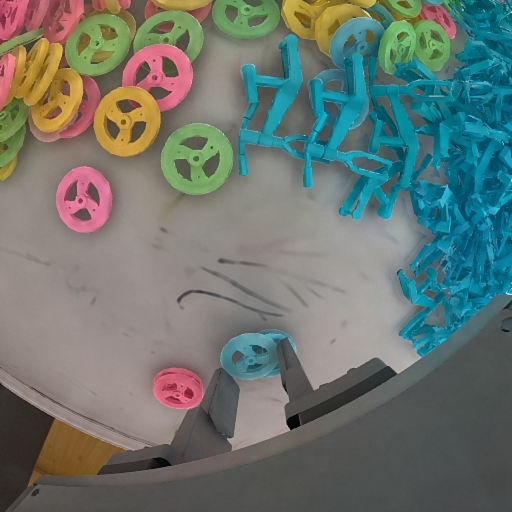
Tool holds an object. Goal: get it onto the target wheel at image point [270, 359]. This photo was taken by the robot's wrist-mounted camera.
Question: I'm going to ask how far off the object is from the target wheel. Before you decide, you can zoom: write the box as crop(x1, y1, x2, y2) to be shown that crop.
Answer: crop(160, 250, 350, 440)
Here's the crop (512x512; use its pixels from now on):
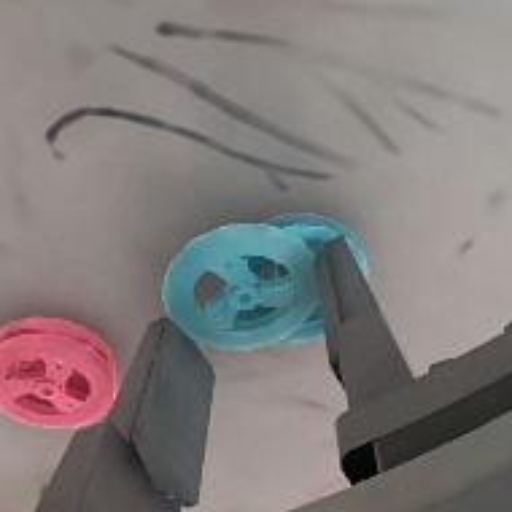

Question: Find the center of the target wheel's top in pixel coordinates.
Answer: (296, 295)

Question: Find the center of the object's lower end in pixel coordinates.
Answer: (242, 282)

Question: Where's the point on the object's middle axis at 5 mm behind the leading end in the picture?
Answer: (245, 298)

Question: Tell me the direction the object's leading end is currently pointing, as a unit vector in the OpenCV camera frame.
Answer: [-0.14, -0.32, 0.94]

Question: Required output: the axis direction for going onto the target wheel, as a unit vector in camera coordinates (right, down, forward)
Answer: [-0.14, -0.33, 0.93]

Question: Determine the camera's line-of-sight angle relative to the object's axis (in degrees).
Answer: 41 degrees

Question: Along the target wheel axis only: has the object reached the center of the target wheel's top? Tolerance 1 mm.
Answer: yes

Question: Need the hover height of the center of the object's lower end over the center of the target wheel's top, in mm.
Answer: 1 mm

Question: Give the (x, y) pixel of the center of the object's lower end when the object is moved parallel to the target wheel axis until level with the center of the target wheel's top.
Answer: (241, 279)

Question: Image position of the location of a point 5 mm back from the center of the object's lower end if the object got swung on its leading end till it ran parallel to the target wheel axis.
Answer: (245, 298)

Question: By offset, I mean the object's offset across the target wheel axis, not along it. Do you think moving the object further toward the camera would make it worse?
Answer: Yes

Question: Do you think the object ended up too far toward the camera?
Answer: Yes

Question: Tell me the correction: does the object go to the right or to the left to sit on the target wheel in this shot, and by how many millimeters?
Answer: To the right, 10 millimeters

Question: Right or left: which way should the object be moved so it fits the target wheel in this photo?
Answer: right
